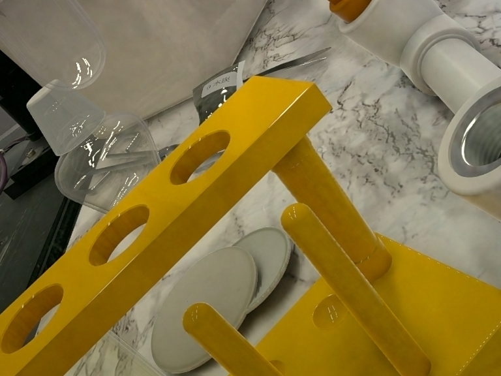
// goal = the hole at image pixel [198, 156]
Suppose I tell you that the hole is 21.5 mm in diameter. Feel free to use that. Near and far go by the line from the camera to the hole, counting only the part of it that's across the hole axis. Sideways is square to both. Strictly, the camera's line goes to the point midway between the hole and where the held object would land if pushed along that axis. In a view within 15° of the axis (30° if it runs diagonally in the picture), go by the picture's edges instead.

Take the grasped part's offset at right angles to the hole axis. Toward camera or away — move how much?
10.1 mm away from the camera.
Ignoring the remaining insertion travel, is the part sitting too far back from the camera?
No.
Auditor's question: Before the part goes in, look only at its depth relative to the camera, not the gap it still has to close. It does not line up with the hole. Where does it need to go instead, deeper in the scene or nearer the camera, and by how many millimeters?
Deeper in the scene, 10.1 mm
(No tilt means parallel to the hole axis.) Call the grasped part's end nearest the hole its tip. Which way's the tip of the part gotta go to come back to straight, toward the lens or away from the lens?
Away
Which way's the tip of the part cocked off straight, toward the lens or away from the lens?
Toward
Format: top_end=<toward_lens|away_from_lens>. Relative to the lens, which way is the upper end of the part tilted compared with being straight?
top_end=away_from_lens
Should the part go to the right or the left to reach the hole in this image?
The right
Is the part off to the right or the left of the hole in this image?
The left
